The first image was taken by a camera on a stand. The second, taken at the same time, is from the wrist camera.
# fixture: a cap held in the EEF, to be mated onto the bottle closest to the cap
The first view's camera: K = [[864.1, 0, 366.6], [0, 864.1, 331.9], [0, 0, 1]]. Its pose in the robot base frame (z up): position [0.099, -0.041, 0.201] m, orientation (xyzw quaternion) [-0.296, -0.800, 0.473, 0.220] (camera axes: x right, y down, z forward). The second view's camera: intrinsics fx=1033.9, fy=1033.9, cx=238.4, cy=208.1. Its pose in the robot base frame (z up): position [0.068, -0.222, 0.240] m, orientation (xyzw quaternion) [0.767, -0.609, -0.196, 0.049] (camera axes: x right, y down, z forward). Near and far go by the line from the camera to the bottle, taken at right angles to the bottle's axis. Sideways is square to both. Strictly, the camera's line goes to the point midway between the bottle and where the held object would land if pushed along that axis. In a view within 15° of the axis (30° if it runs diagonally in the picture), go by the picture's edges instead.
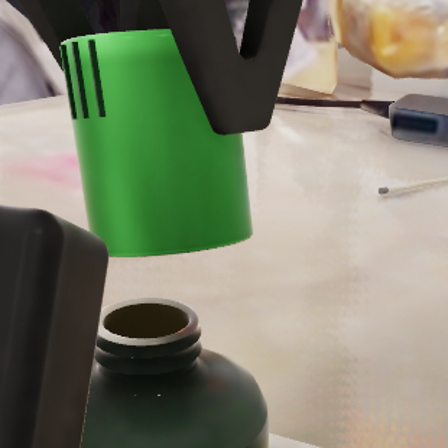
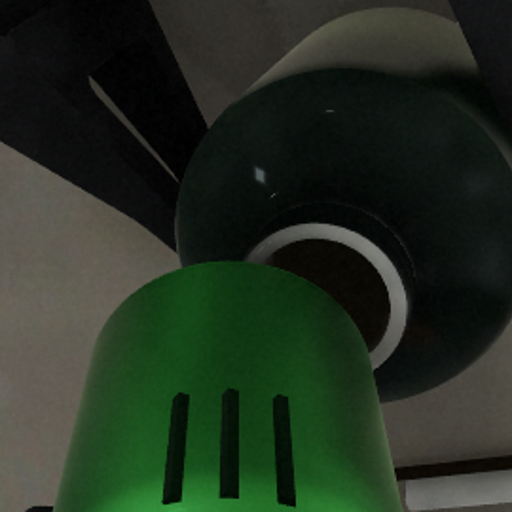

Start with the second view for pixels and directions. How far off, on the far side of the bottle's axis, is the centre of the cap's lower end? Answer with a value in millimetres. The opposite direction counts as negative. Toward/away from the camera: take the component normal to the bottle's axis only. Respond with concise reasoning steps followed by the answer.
The second view: leading end at (230, 386), bottle at (318, 307)
The first view: leading end at (174, 242), bottle at (146, 317)
Let g be the gap along the axis, d the offset away from the second view's camera, and s the offset to the right in the second view
s ≈ -6.2 mm
In the second view it looks 13.8 mm out along the axis: 0.44 g + 0.9 d + 0.04 s = 13.8
In the first view it looks 17.0 mm out along the axis: 0.9 g + 0.14 d + 0.42 s = 17.0
Solving: g = 20.9 mm, d = 5.4 mm
=> 5.4
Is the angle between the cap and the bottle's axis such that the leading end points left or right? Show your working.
Leading end at (230, 386)
20 mm back along its center line: (228, 487)
If it were straight, that would be at (185, 470)
The difference has a component of 46.1 px right
At about 9.03 px/mm, that's 46.1 / 9.03 = 5.1 mm
Its rear end leans asin(5.1 / 20) = 15° that way, so its leading end points left
=> Left
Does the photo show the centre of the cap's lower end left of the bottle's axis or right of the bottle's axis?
Left
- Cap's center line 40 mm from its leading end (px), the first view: (150, 62)
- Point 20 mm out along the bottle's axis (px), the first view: (142, 241)
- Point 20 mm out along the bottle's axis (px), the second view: (291, 370)
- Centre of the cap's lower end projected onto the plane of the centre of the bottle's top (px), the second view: (265, 318)
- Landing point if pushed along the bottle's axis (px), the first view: (176, 324)
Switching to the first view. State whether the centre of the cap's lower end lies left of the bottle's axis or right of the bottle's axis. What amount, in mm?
Right, 7.1 mm
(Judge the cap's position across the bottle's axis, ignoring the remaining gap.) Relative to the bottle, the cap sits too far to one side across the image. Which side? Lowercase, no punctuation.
right
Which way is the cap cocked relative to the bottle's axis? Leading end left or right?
Right
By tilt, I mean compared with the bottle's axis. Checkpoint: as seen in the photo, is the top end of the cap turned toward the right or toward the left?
left
